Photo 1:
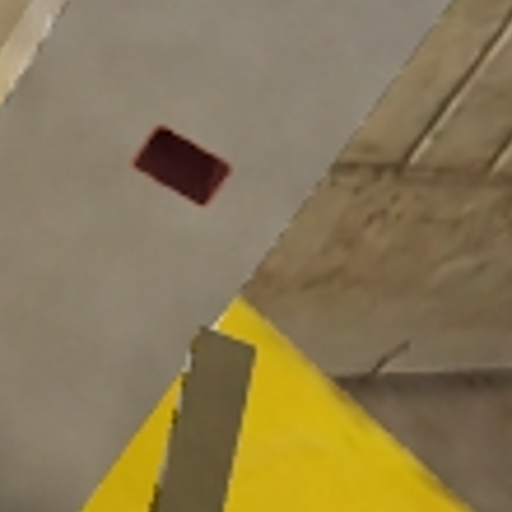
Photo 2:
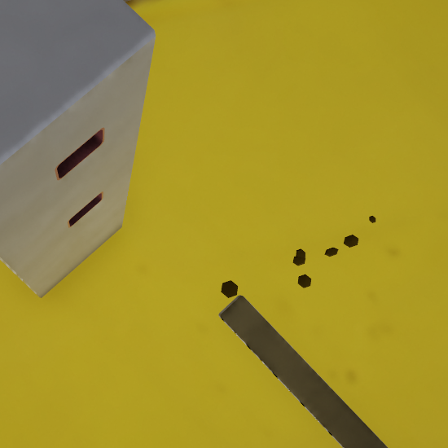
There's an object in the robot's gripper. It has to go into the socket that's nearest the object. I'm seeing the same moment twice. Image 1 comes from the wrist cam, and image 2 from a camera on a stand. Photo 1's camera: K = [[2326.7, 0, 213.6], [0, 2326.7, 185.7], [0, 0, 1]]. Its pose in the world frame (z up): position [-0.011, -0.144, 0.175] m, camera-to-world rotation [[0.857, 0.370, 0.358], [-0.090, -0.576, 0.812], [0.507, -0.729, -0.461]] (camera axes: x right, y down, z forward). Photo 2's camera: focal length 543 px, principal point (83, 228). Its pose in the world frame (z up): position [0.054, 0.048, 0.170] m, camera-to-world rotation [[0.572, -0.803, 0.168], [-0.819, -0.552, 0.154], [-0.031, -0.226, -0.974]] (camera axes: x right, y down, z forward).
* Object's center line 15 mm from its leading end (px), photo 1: (202, 441)
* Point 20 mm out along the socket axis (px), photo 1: (157, 256)
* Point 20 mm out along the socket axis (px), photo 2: (148, 278)
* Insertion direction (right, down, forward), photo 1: [0.11, -0.47, 0.87]

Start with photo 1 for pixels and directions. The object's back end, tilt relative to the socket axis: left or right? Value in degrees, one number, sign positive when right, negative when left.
-1
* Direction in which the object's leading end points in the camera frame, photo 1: [0.14, -0.54, 0.83]
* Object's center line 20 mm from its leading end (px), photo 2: (301, 380)
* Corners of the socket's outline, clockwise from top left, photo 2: (68, 220), (101, 192), (101, 200), (70, 227)

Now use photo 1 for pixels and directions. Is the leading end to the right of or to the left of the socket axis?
Right
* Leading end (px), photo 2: (229, 304)
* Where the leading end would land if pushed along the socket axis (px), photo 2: (112, 181)

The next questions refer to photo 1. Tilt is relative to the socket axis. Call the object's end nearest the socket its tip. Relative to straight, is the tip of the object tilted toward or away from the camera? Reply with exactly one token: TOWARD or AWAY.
TOWARD

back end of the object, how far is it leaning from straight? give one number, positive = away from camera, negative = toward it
+5°
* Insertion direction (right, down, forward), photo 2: [-0.66, -0.72, 0.19]
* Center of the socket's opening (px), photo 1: (181, 166)
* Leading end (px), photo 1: (224, 344)

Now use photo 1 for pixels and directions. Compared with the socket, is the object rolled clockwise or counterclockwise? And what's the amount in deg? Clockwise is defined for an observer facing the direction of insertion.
Counterclockwise, 9°

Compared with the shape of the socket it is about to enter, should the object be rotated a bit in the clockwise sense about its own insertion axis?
Yes
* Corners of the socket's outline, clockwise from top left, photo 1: (159, 124), (231, 166), (203, 207), (132, 165)
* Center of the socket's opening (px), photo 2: (85, 209)
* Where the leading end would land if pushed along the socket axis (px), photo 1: (258, 177)

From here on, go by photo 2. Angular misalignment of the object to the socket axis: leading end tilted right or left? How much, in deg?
0°
